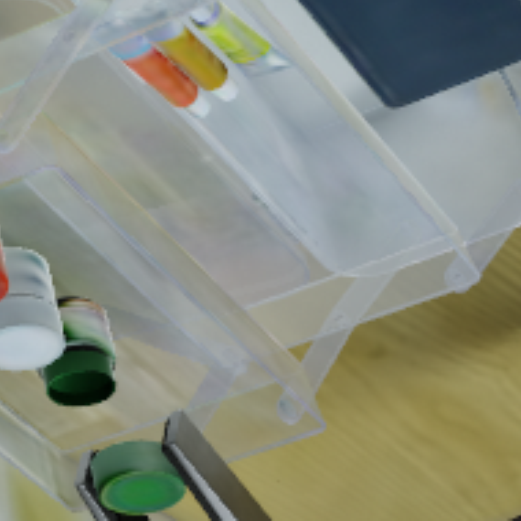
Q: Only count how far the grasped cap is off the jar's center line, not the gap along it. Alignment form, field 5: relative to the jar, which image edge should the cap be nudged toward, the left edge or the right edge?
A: Left edge
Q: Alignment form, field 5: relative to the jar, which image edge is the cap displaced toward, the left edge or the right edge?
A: Right edge
